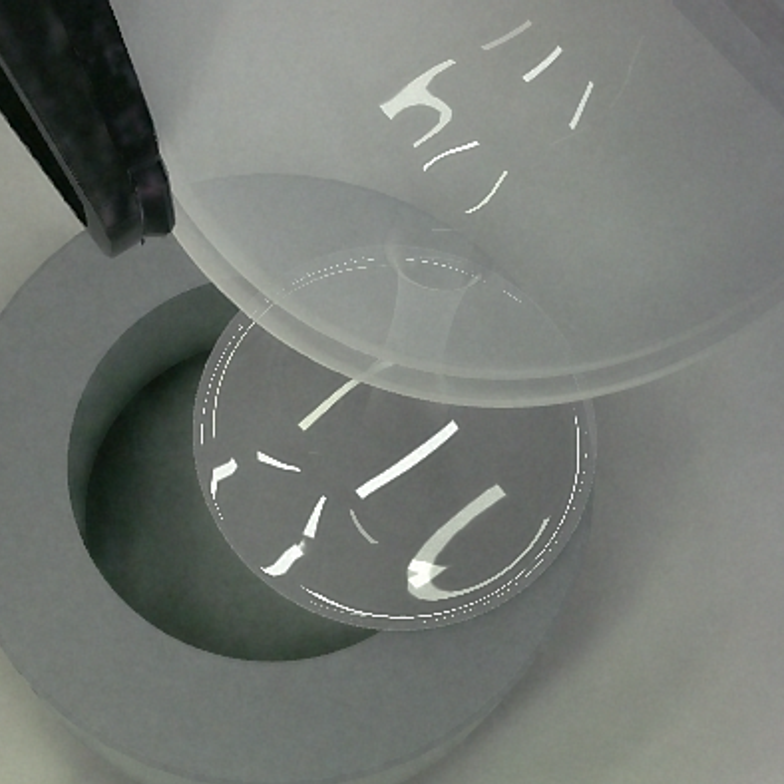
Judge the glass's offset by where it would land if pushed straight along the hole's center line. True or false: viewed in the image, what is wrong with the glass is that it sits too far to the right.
True

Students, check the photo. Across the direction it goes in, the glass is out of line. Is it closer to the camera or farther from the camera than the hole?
Farther
